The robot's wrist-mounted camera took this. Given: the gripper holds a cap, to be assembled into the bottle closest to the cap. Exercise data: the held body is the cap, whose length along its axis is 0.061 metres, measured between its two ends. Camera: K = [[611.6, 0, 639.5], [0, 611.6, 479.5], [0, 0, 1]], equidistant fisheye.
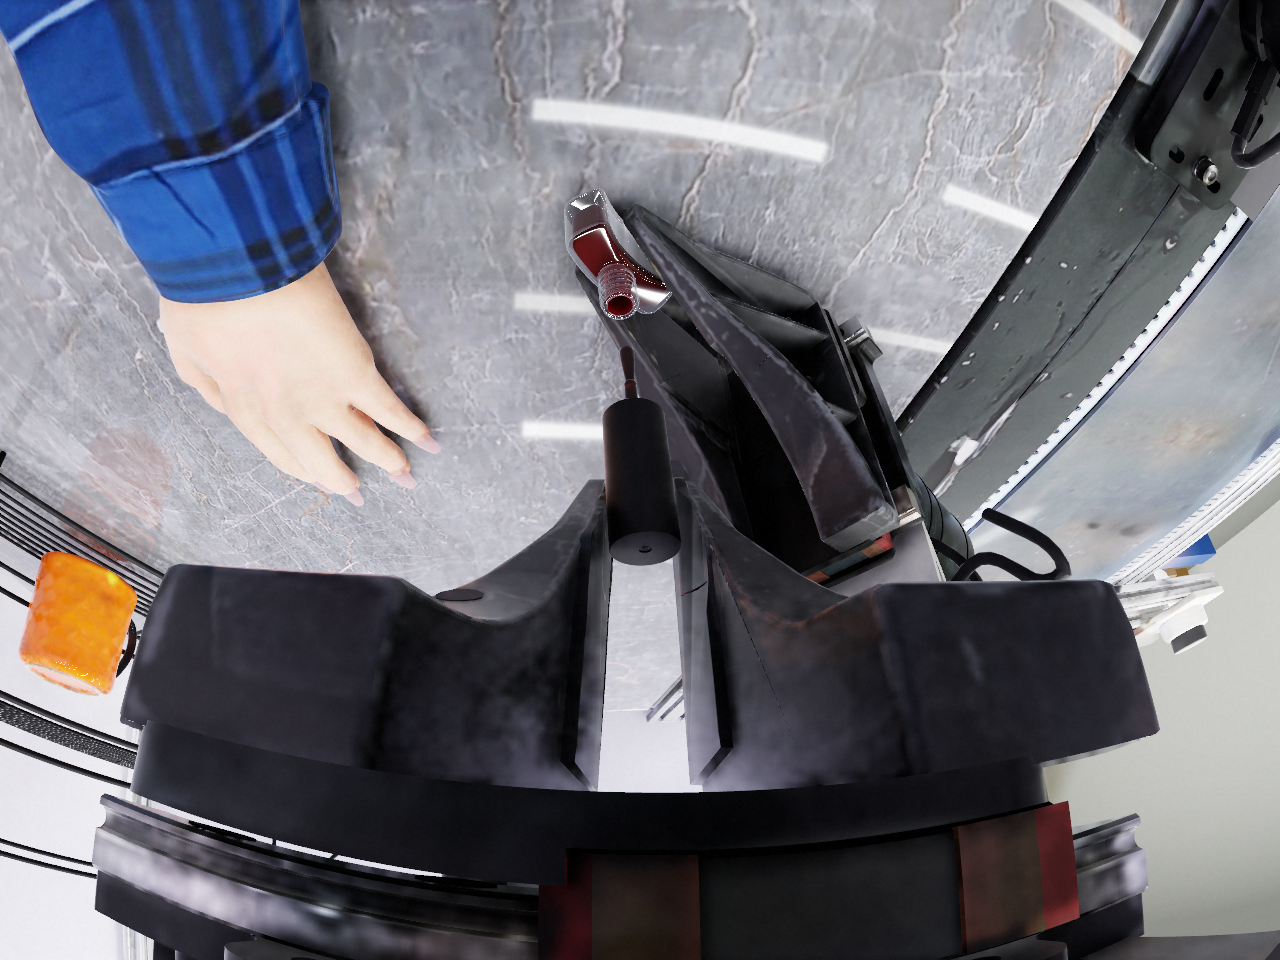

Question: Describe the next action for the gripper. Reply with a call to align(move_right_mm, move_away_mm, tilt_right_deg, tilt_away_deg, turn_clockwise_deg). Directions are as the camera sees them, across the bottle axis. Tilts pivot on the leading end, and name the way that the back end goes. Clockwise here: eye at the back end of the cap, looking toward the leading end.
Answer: align(-0.5, 3.4, 1, 1, 0)

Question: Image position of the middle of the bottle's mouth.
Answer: (620, 306)

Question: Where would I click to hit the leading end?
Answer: (626, 349)

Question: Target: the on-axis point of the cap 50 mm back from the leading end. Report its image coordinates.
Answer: (640, 506)

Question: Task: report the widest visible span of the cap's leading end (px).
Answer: 14 px

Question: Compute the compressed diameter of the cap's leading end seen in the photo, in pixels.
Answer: 11 px

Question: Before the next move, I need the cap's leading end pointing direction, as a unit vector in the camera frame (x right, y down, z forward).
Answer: [-0.08, -0.81, 0.58]

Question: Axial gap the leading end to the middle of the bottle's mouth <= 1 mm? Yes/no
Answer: No

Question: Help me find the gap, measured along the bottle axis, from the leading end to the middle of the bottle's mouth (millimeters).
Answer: 22.8 mm

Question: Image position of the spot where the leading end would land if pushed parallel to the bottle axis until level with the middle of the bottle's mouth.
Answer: (620, 297)
